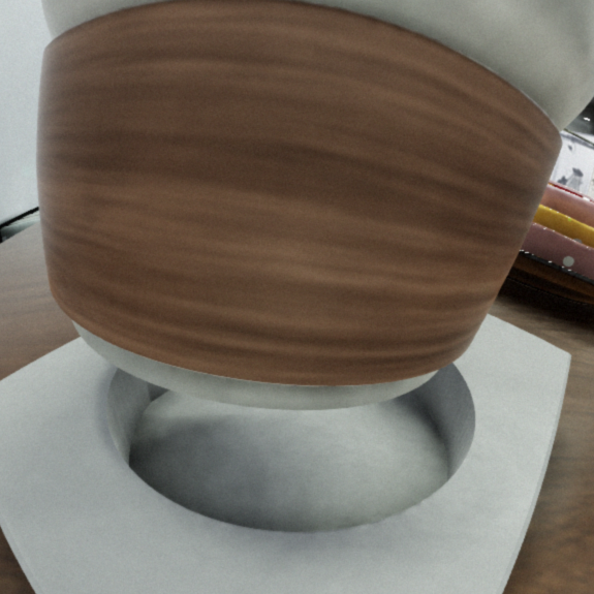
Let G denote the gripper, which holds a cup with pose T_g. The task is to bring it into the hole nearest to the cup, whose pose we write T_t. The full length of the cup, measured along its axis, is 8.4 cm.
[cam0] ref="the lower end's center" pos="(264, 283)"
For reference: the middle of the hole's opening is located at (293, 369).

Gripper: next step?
Tilt the cup's top 8° to the left and 3° further from the camera, pivoting on its lower end. Shift the cup 5.7 mm to the right. Then push it straight in.
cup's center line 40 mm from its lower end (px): (315, 47)
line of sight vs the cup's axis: 65°
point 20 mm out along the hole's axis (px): (299, 271)
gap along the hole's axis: 17.3 mm
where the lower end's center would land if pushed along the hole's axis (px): (264, 366)
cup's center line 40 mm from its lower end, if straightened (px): (276, 45)
